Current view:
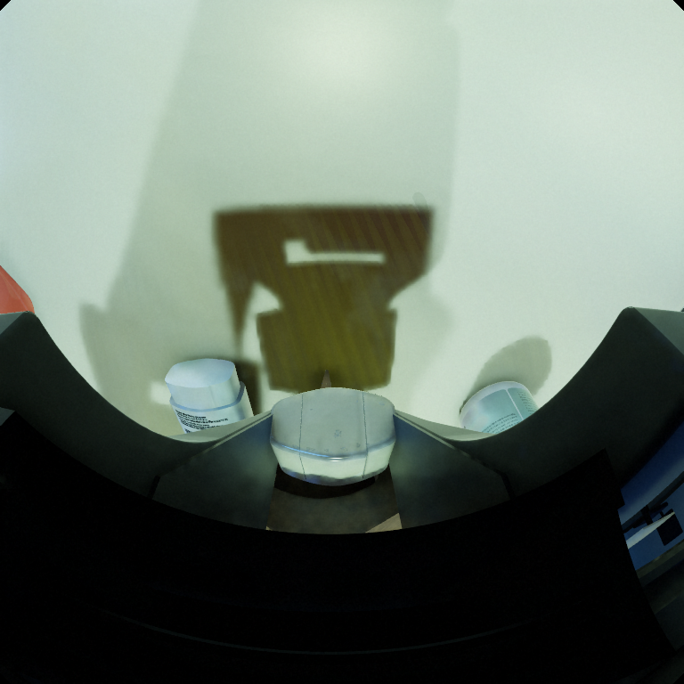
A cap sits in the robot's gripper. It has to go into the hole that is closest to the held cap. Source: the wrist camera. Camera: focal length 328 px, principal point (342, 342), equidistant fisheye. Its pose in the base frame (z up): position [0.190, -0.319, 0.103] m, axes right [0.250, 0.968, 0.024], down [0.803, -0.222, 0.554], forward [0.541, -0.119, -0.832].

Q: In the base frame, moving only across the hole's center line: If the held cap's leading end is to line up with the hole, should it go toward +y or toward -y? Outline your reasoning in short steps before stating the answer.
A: Move to the right ≈ -5.5 mm, along [0.23, 0.97, -0.08]
Move away from the viewer ≈ -3.5 mm, along [-0.02, -0.07, -1.00]
y: -5.5 × 0.97 + -3.5 × -0.07 = -5.1 mm
So: -y

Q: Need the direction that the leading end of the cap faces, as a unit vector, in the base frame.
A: [0.94, -0.24, -0.22]

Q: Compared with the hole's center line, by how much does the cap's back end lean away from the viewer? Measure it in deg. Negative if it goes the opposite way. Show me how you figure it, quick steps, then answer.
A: Leading end at (333, 451)
20 mm back along its center line: (332, 429)
If it were straight, that would be at (331, 419)
The difference has a component of 9.0 px toward the viewer
At about 2.0 px/mm, that's 9.0 / 2.0 = 4.5 mm
Its back end leans asin(4.5 / 20) = 13° that way, so its leading end points away from the viewer
So: -13

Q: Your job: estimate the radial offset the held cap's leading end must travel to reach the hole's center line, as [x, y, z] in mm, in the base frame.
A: [-1.2, -5.1, 3.9]

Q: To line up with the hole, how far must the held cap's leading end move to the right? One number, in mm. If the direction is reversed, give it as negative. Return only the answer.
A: -5.5

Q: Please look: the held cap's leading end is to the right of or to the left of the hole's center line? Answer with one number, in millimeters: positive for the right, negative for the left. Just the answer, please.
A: 5.5

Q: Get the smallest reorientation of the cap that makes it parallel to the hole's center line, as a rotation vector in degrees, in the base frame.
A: [-3, -13, 1]

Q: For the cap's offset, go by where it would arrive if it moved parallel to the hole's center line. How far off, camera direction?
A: 3.5 mm too far from the camera.

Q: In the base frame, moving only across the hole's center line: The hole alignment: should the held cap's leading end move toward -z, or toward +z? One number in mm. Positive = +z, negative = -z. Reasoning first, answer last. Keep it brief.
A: Move to the right ≈ -5.5 mm, along [0.23, 0.97, -0.08]
Move away from the viewer ≈ -3.5 mm, along [-0.02, -0.07, -1.00]
z: -5.5 × -0.08 + -3.5 × -1.0 = 3.9 mm
So: 3.9
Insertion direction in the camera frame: [0.02, 0.83, 0.55]
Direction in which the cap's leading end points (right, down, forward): [0.00, 0.69, 0.73]
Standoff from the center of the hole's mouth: 5.0 mm
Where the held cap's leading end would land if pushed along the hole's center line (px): (334, 458)
